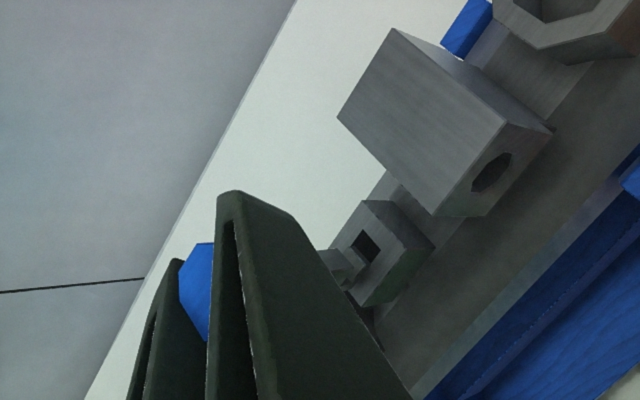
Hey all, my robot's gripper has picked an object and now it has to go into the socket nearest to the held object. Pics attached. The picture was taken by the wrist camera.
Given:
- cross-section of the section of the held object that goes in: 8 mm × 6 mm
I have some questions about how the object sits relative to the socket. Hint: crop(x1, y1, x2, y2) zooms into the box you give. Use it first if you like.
crop(290, 200, 410, 320)
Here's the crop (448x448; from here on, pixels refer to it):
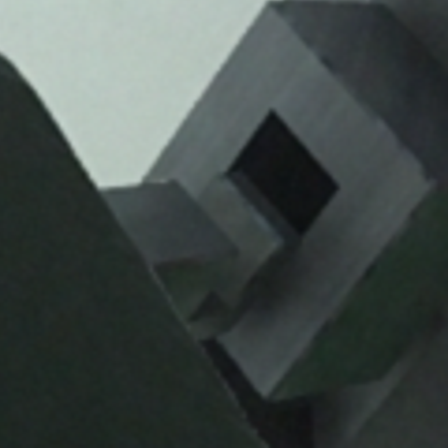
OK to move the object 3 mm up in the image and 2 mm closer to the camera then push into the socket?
Not yet. Swing the object's rear end 2° up in the image and 7° farther from the camera, pivoting on its leading end. Then make that move, and push it straight in.
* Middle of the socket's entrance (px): (266, 200)
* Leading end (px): (234, 251)
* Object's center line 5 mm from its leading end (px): (187, 260)
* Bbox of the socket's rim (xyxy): [195, 106, 341, 293]
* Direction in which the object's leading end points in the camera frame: [0.58, 0.00, 0.82]
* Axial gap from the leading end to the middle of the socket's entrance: 1 mm
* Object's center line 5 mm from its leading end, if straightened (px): (179, 258)
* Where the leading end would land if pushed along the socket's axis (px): (248, 250)
